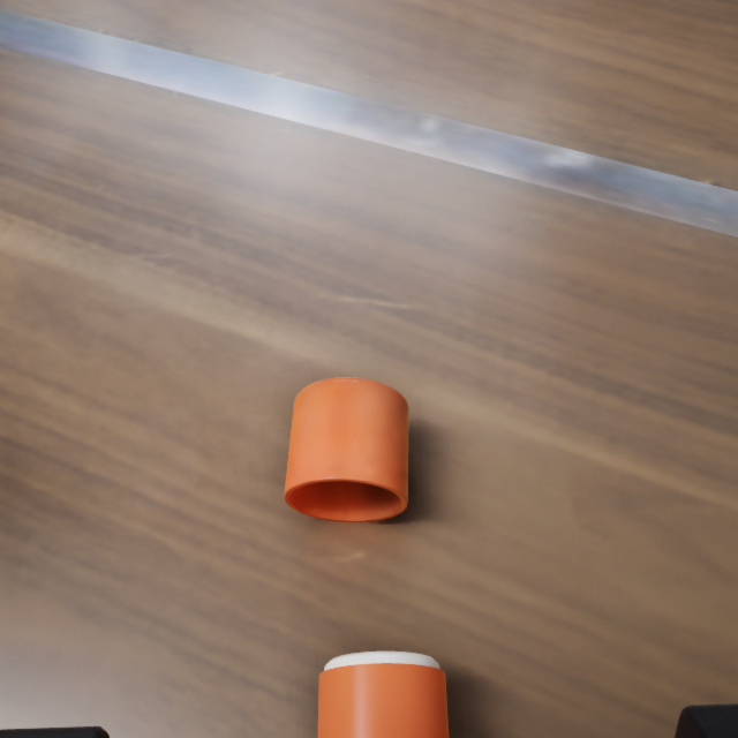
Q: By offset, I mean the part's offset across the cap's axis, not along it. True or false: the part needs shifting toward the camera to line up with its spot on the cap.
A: False
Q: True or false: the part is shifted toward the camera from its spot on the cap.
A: True
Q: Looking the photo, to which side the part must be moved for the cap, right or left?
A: Left
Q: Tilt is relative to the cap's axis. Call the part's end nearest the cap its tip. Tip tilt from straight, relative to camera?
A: 2° away from the camera.
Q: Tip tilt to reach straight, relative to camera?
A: 2° toward the camera.
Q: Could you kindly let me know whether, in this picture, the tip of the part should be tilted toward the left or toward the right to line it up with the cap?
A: The tip should be tilted toward the right.
